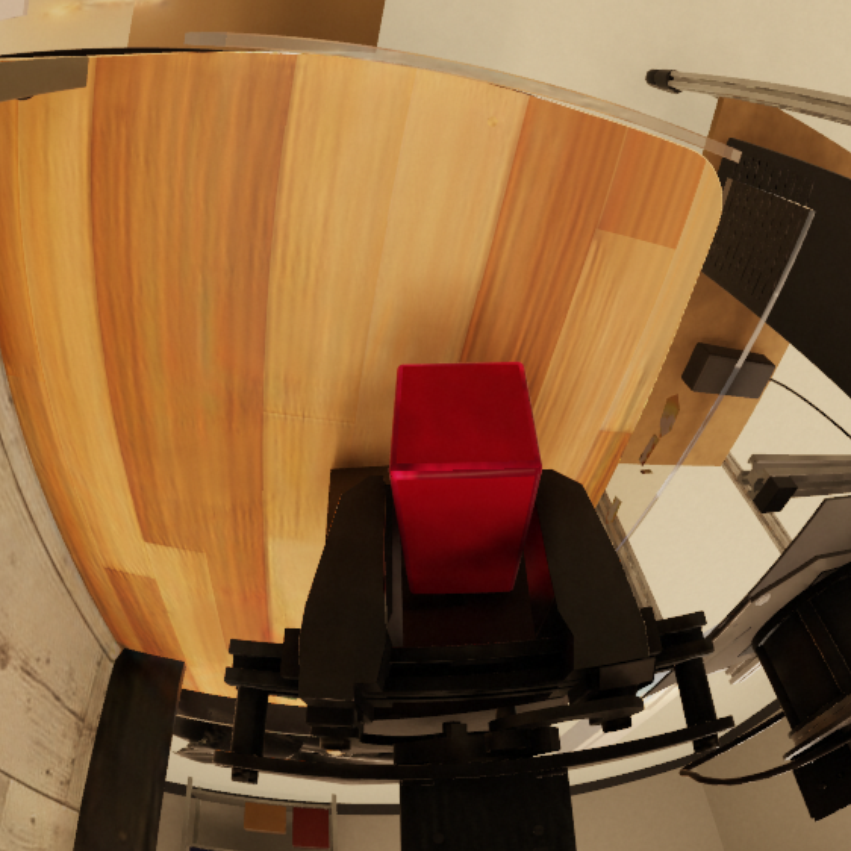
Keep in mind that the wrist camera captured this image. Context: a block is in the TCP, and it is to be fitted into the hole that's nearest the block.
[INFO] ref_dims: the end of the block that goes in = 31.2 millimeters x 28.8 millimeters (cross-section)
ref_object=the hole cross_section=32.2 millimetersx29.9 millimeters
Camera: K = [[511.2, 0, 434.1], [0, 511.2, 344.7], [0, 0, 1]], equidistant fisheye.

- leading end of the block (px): [460, 547]
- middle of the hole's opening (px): [411, 564]
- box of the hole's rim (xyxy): [361, 520, 469, 613]
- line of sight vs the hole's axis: 35 deg
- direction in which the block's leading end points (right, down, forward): [0.03, 0.76, 0.65]
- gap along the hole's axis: 5.1 mm
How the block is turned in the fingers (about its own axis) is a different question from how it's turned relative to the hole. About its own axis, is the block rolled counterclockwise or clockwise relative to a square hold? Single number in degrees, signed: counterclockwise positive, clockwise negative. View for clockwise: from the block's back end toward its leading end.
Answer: -2
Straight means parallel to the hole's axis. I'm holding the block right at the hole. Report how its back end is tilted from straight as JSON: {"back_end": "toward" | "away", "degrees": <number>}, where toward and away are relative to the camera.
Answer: {"back_end": "toward", "degrees": 10}
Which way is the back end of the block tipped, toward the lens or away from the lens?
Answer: Toward the lens
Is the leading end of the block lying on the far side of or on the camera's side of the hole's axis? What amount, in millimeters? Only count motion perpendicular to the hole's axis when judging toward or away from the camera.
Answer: far side, 2.2 mm
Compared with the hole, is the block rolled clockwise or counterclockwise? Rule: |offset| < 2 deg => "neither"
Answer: clockwise
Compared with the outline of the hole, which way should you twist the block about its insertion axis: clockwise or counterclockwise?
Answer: Twist it counterclockwise.
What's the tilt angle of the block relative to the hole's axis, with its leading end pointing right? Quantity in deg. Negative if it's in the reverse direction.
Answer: 1
